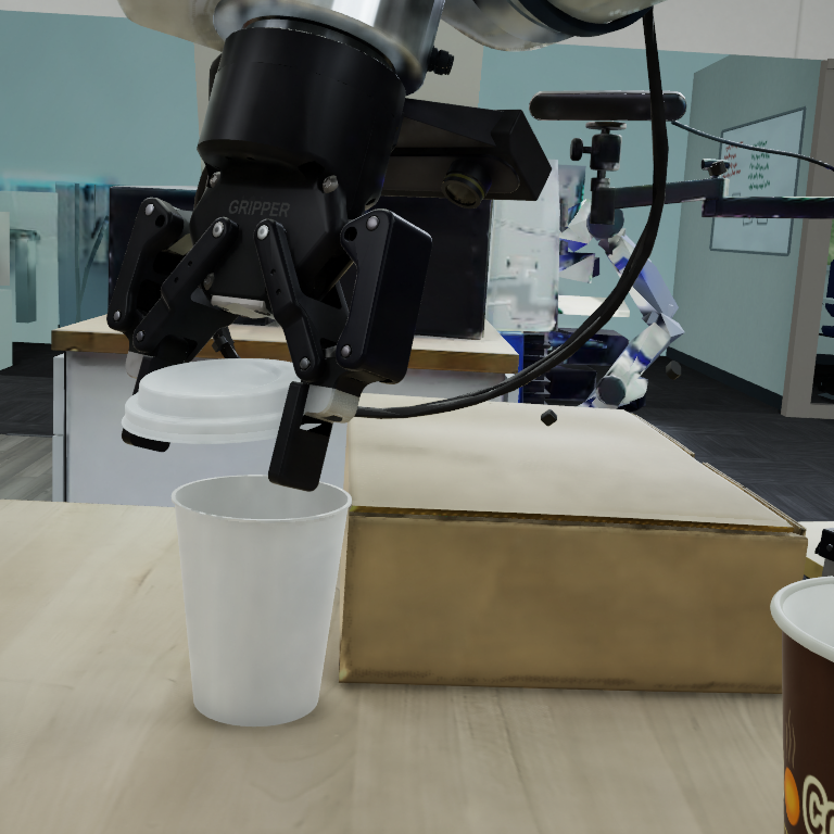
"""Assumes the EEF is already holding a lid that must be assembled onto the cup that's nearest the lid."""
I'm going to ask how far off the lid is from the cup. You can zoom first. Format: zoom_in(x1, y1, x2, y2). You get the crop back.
zoom_in(0, 180, 500, 680)
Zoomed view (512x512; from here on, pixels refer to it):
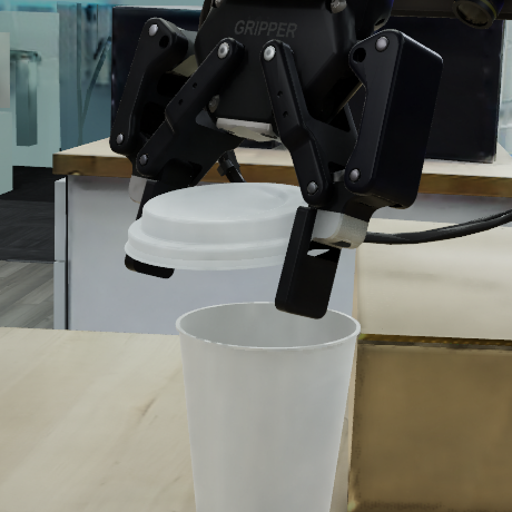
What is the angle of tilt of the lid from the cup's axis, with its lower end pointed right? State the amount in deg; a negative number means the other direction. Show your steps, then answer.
Lower end at x=235, y=239
10 mm back along its center line: x=233, y=214
If it were straight, that would be at x=235, y=214
The difference has a component of 2.1 px left
At about 2.63 px/mm, that's 2.1 / 2.63 = 0.8 mm
Its top leans asin(0.8 / 10) = 5° that way, so its lower end points right
=> +5
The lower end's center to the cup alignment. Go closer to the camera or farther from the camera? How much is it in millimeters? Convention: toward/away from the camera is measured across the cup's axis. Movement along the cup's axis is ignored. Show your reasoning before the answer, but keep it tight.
Lower end at x=235, y=239, cup at x=269, y=323
Gap along the axis ≈ 39.4 mm
Pushed straight on, it lands at x=232, y=337
Its miss has a component of 15.1 px closer to the camera
Scale that way ≈ 0.63 px/mm
Offset = 15.1 / 0.63 = 24.0 mm
=> 24.0 mm farther
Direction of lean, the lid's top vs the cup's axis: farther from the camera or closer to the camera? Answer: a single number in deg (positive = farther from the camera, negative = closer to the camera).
-5
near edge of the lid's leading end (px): x=233, y=269
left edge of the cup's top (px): x=175, y=321
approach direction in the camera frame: [-0.05, 0.98, 0.17]
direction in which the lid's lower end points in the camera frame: [0.01, 0.96, 0.26]
